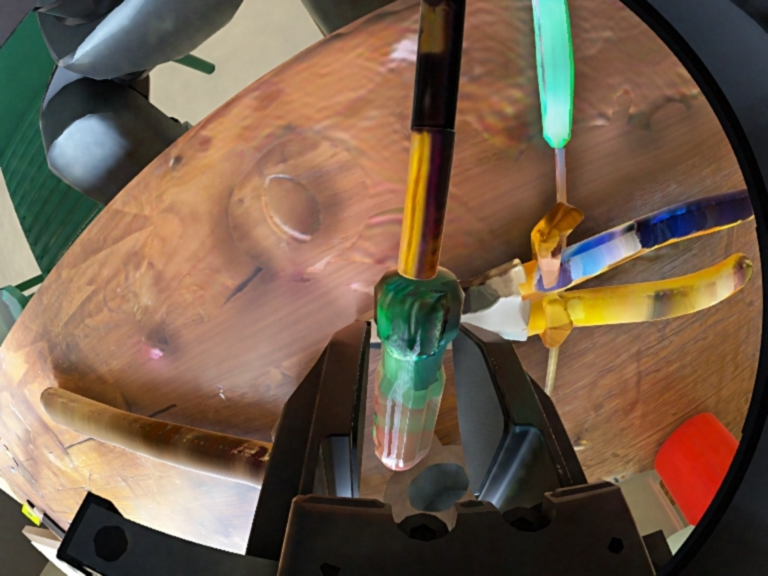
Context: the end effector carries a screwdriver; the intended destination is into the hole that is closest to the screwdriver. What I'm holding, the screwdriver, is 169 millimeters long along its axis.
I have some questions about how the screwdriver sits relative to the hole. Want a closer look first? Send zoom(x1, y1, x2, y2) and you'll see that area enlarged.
zoom(250, 270, 530, 550)
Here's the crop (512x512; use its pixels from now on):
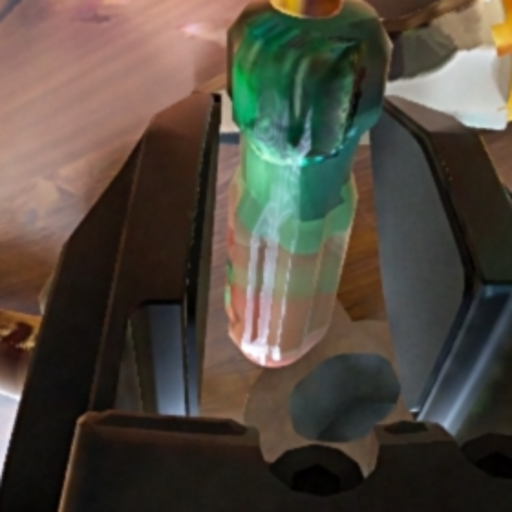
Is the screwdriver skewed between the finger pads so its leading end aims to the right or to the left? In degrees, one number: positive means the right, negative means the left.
-1
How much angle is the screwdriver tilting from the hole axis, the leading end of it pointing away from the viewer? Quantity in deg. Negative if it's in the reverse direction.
16
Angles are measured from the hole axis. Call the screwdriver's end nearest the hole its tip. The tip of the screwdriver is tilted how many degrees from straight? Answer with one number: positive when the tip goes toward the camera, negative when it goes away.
-16°
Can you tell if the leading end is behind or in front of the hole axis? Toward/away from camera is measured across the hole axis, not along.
Behind
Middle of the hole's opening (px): [343, 396]
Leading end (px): [273, 340]
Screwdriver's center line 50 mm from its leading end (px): [297, 176]
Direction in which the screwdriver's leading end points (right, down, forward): [-0.05, 0.88, 0.48]
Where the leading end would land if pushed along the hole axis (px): [300, 393]
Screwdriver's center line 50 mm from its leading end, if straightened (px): [188, 162]
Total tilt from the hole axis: 25 deg
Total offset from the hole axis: 11 mm
